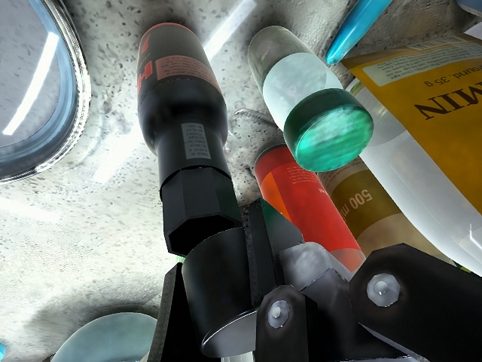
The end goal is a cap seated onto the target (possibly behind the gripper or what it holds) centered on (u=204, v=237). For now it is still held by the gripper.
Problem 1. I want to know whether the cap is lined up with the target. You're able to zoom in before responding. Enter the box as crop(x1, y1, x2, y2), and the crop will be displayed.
crop(90, 132, 320, 362)
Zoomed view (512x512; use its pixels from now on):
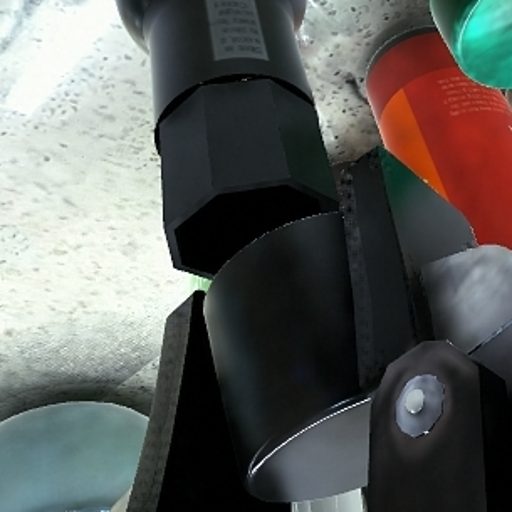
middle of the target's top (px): (255, 235)
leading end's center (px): (312, 282)
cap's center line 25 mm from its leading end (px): (365, 448)
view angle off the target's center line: 57°
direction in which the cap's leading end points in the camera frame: [-0.30, -0.66, 0.69]
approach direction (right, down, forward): [-0.21, -0.70, 0.68]
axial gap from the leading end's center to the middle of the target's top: 8.7 mm
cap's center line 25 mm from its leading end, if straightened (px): (349, 455)
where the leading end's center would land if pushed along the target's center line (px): (302, 235)
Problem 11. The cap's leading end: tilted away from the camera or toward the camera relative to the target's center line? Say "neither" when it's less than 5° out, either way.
neither
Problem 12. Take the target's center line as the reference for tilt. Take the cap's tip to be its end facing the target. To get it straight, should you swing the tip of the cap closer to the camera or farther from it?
closer
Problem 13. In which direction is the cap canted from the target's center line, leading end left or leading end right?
left
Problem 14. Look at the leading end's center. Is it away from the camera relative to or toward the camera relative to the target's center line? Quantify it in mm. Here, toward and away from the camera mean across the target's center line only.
away, 2.8 mm
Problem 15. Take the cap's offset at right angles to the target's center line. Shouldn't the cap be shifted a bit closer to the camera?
Yes
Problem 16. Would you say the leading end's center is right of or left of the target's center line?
right
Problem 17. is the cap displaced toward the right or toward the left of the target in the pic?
toward the right
